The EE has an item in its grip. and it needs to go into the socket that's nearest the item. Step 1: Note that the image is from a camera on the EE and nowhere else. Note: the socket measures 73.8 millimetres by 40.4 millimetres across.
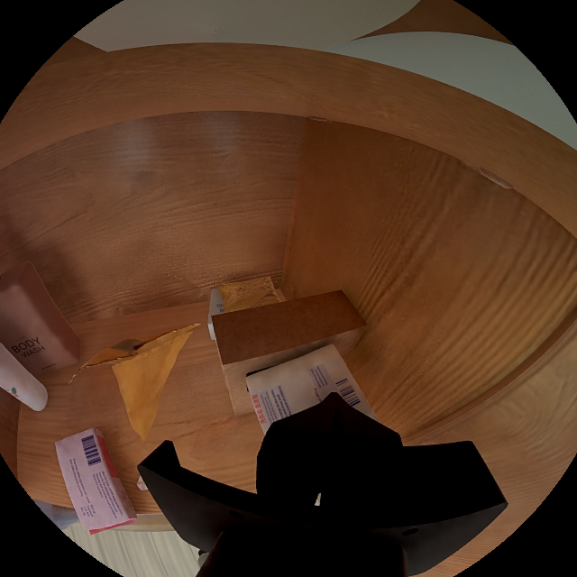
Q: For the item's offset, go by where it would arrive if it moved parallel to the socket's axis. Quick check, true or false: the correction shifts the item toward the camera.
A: False
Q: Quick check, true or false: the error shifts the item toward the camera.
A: True
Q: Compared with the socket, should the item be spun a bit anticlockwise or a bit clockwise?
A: clockwise
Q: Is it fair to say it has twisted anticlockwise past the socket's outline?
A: Yes
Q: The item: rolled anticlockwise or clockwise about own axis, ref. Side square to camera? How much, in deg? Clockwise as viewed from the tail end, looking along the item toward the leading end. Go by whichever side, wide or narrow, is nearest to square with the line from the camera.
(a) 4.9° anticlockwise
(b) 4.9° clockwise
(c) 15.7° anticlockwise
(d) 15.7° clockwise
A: b
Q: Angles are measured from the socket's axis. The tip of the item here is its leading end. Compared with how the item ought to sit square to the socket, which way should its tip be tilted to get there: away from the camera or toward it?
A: Toward it
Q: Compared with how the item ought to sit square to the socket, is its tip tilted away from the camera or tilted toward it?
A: Away from the camera
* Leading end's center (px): [291, 369]
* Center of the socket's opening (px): [288, 371]
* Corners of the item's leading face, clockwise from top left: [244, 375], [331, 341], [329, 362], [255, 392]
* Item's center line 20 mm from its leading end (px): [301, 390]
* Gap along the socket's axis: 3 mm
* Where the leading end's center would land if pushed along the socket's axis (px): [289, 366]
